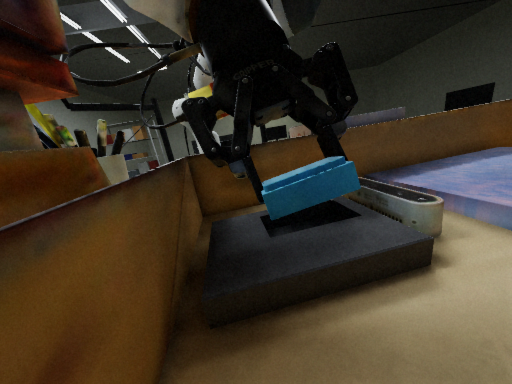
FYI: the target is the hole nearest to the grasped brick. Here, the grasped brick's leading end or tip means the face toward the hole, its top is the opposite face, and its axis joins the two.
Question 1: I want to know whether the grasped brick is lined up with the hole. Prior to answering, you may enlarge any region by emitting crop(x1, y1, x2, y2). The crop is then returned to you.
crop(230, 120, 420, 310)
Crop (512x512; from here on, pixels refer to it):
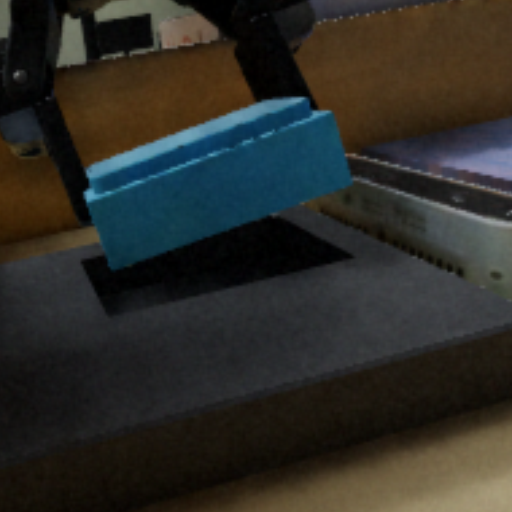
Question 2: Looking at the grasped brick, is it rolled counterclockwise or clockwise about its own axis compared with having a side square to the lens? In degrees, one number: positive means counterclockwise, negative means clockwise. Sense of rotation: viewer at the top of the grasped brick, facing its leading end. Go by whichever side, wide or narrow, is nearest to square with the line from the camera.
12
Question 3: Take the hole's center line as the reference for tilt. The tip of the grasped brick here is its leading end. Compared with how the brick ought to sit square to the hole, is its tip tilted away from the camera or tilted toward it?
Toward it
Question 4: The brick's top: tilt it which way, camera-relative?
Toward the camera.
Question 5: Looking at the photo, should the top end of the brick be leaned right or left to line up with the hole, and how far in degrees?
Right, 12°
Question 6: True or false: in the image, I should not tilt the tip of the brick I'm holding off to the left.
False
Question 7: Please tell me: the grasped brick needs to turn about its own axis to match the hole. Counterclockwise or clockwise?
counterclockwise
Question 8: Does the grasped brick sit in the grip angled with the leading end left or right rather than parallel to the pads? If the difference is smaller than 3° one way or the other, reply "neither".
neither
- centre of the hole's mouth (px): (205, 259)
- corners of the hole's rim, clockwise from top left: (79, 260), (277, 215), (356, 257), (107, 317)
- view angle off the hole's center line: 64°
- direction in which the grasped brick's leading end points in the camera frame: [0.35, 0.92, 0.16]
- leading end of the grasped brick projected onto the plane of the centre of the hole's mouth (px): (216, 258)
